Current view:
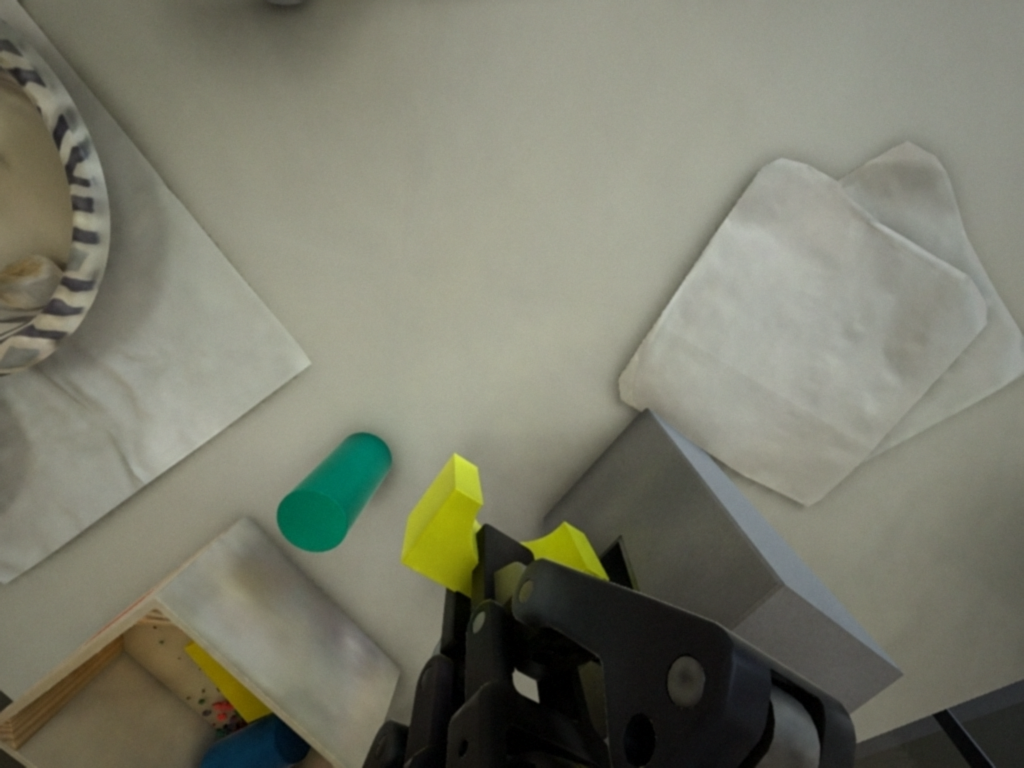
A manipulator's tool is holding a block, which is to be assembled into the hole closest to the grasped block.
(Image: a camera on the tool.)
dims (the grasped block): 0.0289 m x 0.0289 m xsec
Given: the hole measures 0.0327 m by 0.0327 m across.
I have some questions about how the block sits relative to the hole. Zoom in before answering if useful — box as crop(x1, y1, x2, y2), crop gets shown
crop(280, 370, 650, 740)
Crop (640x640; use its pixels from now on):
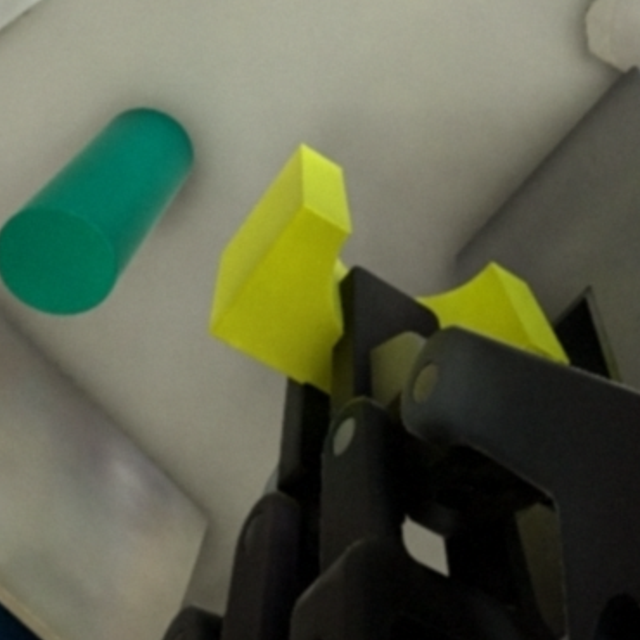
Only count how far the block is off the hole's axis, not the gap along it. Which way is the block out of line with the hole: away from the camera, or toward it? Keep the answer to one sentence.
It is out of line away from the camera.
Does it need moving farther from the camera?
No.
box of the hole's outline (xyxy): [488, 296, 621, 525]
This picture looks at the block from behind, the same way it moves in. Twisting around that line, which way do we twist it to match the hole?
Clockwise.
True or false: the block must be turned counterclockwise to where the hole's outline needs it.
False
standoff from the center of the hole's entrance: 6.7 mm
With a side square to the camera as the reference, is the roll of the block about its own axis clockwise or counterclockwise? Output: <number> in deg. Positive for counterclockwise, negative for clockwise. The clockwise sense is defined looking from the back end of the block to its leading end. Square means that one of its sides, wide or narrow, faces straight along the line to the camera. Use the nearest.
-23.9
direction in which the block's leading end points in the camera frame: [0.80, 0.55, 0.23]
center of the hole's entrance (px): (546, 401)
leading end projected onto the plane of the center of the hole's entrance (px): (528, 390)
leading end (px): (504, 373)
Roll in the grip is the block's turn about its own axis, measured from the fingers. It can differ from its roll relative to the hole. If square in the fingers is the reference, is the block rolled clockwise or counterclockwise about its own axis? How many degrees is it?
counterclockwise, 7.5°
